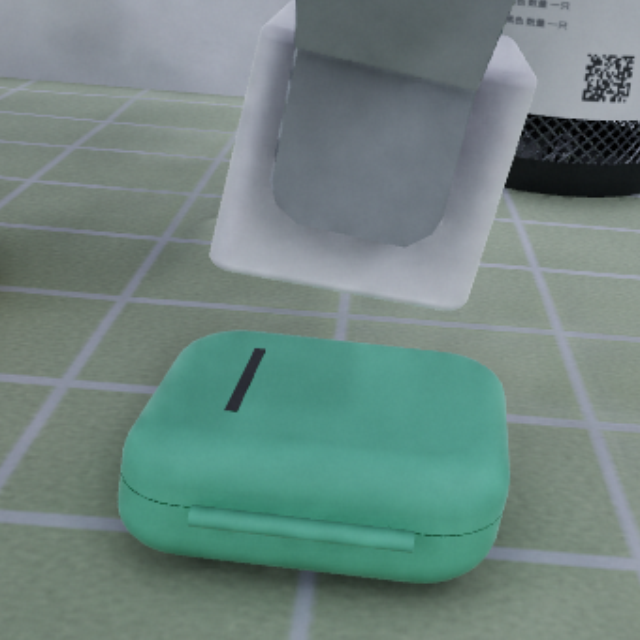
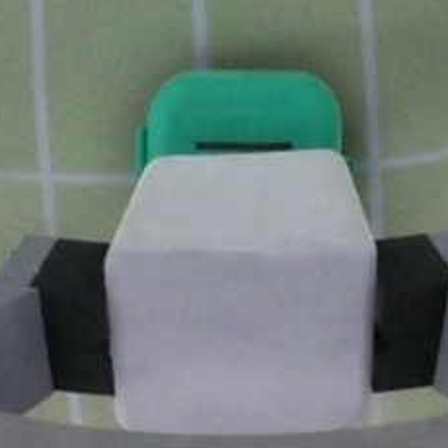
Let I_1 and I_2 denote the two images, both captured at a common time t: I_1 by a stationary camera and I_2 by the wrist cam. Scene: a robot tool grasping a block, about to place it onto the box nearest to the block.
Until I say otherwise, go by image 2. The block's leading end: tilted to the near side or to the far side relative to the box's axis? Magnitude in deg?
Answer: Near side, 5.2 degrees

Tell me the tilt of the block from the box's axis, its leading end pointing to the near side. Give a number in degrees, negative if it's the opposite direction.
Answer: +5.2

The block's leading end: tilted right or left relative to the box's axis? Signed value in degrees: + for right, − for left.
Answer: +1.0

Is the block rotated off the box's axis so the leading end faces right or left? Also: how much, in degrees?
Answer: Right, 1.0 degrees

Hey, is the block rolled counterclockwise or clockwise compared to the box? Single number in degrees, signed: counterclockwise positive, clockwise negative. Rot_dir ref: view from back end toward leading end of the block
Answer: +2.5

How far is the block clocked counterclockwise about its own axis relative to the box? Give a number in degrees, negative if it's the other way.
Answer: +2.5

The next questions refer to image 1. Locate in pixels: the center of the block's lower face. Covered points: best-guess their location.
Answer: [344, 249]

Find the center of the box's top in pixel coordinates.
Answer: [333, 386]

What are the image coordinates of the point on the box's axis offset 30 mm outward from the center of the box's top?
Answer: [348, 184]

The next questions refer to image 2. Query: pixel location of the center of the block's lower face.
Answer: [245, 239]

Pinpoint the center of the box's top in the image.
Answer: [243, 205]

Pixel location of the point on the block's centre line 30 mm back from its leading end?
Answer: [252, 336]

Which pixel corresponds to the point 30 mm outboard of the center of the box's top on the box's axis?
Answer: [250, 258]

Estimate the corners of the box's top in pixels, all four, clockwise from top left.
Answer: [155, 93], [333, 93], [327, 301], [155, 302]

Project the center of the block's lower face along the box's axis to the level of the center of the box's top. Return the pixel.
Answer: [241, 205]

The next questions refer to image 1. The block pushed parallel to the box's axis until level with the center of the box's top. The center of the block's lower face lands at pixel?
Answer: [333, 387]
